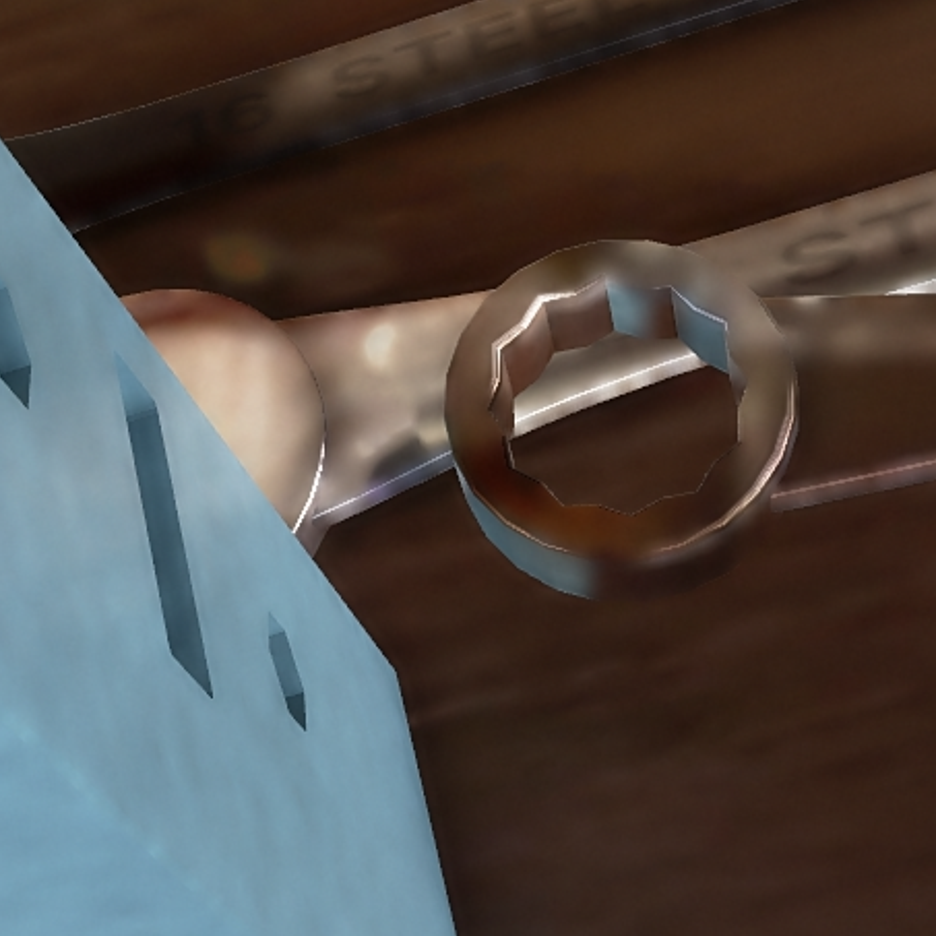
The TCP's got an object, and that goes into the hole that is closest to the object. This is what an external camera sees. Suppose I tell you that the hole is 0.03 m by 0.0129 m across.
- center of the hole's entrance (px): (162, 522)
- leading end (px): (450, 438)
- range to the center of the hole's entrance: 27.5 cm
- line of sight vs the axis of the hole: 78°
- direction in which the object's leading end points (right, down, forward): [-0.98, 0.13, 0.17]
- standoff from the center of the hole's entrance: 26.8 mm
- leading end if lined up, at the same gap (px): (451, 435)
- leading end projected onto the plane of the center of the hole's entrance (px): (159, 525)
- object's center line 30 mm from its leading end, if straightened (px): (787, 337)
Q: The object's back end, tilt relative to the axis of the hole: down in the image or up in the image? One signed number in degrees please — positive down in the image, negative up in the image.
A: +10
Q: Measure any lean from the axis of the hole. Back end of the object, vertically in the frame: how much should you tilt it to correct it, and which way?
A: 10°, up
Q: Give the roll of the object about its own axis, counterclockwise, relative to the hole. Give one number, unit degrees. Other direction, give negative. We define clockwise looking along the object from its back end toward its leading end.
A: 0
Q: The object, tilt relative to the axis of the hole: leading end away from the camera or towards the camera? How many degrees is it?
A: towards, 1°
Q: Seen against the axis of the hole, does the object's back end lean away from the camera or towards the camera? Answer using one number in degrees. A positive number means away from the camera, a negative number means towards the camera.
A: +1
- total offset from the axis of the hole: 1.6 mm
